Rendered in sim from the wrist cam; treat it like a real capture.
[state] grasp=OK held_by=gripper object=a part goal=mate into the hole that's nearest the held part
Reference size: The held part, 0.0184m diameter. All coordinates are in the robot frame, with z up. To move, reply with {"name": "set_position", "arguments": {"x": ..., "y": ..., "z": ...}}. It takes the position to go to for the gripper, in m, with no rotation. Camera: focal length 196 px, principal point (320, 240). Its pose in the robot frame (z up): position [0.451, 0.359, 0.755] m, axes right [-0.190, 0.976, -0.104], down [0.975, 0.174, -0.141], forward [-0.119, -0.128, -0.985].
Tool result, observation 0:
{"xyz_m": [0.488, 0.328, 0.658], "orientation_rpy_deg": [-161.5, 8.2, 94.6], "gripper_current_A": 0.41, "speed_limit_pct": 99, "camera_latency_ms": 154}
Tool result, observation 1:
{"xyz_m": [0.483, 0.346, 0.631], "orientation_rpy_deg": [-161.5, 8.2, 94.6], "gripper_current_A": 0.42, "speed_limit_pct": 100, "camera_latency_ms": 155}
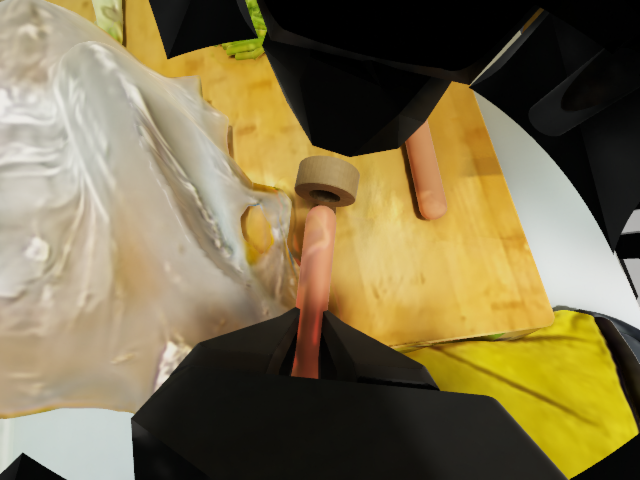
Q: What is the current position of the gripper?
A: [0.483, 0.346, 0.631]

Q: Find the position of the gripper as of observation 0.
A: [0.488, 0.328, 0.658]
